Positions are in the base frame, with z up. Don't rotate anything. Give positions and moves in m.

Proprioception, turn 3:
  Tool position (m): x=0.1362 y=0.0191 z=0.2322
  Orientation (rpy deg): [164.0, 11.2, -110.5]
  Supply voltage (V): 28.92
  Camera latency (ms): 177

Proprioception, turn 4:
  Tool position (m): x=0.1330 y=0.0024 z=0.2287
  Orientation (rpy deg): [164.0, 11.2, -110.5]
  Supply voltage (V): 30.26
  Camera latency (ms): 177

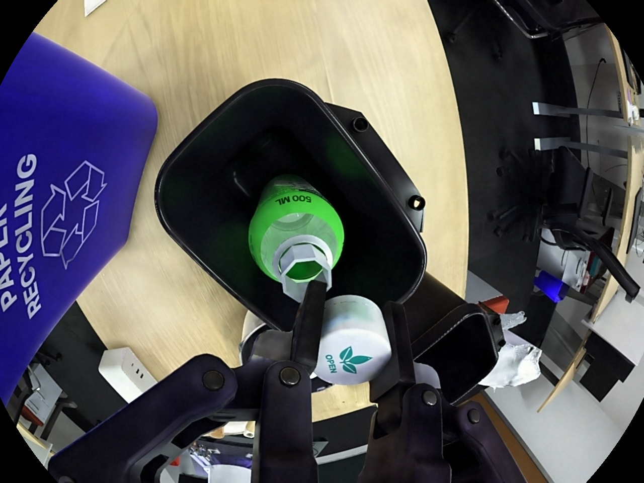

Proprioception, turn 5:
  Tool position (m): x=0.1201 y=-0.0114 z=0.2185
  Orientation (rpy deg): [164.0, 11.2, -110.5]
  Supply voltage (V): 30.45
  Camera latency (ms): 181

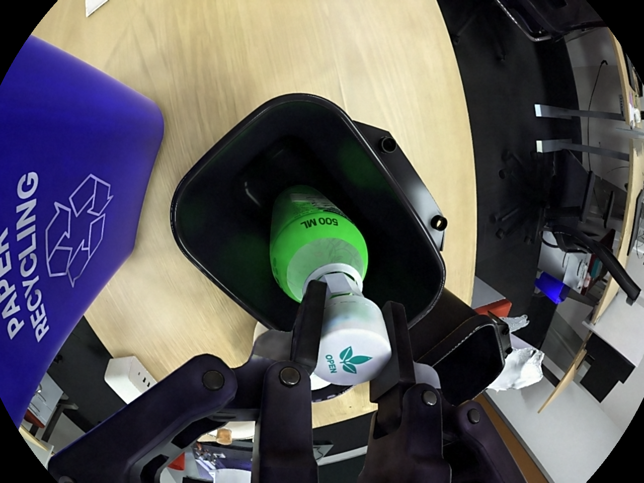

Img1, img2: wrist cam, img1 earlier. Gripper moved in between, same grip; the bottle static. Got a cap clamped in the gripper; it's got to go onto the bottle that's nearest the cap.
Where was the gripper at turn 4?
x=0.1330 y=0.0024 z=0.2287
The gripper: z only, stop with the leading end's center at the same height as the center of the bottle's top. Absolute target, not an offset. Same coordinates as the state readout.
x=0.1201 y=-0.0114 z=0.2062
